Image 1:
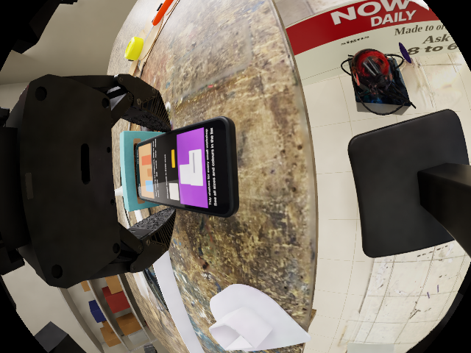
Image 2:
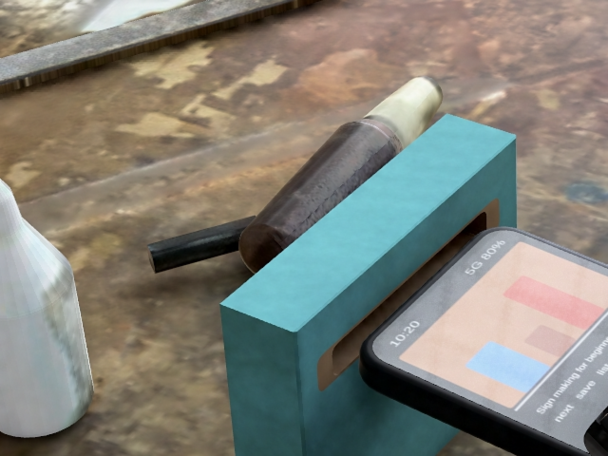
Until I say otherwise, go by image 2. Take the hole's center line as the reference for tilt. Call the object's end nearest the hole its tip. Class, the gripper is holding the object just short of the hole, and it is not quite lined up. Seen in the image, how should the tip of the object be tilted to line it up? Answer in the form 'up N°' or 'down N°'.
down 3°

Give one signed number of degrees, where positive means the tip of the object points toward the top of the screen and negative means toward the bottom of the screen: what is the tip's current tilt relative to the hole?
3

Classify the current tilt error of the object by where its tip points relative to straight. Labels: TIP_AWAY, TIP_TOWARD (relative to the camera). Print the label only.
TIP_TOWARD
